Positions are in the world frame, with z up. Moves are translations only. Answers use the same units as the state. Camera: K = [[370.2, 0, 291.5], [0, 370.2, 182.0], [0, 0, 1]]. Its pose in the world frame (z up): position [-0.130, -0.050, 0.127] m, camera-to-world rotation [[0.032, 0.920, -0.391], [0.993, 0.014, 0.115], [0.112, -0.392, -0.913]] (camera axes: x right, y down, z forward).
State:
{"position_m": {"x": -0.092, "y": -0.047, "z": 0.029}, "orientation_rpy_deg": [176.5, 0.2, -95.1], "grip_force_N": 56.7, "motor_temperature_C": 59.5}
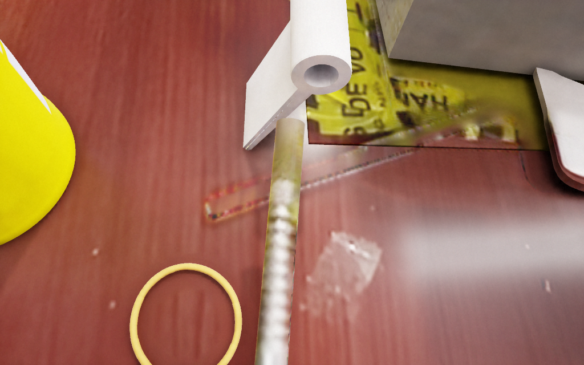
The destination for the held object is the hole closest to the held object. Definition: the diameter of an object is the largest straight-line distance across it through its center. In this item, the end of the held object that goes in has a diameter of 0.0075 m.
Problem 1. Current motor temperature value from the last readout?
59.5 C
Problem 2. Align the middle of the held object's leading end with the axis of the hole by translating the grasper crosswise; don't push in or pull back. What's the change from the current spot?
{"x": 0.000, "y": 0.008, "z": 0.000}
